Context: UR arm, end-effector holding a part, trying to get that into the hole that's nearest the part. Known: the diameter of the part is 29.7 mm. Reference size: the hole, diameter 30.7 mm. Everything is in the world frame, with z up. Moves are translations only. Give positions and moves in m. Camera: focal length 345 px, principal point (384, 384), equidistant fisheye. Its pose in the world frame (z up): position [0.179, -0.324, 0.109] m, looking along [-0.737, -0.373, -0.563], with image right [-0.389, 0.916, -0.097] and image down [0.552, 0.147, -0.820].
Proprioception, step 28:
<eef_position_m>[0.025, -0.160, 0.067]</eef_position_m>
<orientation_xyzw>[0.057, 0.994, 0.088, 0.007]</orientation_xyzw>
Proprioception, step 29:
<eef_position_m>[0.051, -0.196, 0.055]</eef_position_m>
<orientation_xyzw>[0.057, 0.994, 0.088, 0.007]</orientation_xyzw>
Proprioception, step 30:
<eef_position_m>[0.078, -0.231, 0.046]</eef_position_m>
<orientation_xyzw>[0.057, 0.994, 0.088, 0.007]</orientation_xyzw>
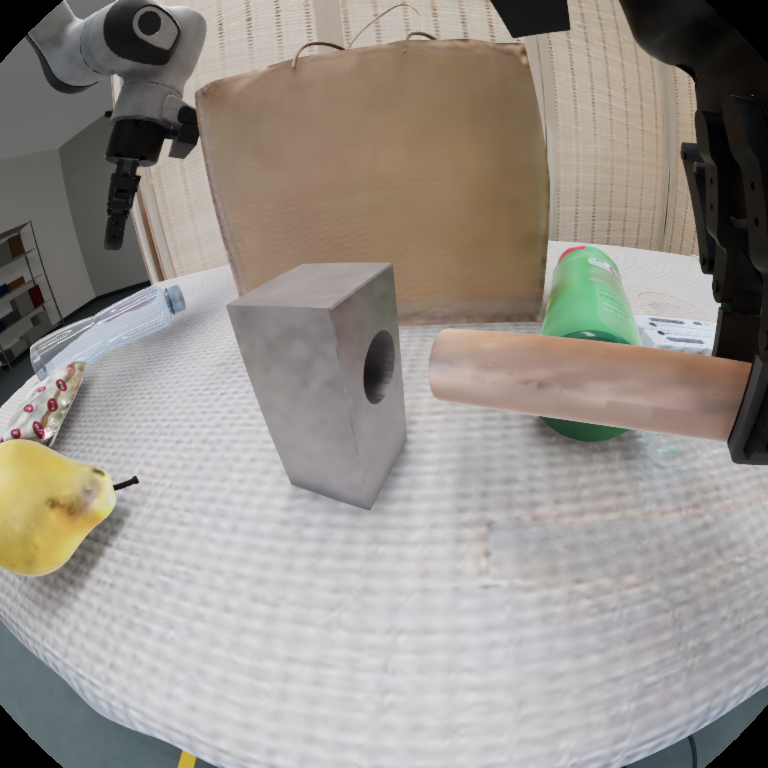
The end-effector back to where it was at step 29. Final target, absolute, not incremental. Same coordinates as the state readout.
[0.051, -0.196, 0.055]
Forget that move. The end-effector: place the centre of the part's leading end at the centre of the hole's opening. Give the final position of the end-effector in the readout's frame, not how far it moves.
[0.087, -0.254, 0.047]
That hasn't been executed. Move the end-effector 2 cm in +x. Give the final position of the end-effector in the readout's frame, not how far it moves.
[0.098, -0.231, 0.046]
